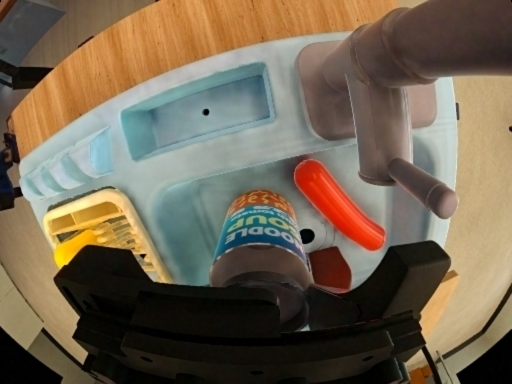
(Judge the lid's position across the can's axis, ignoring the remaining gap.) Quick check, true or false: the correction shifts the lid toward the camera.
True
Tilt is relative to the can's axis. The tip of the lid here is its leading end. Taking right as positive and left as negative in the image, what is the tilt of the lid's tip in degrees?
-2°
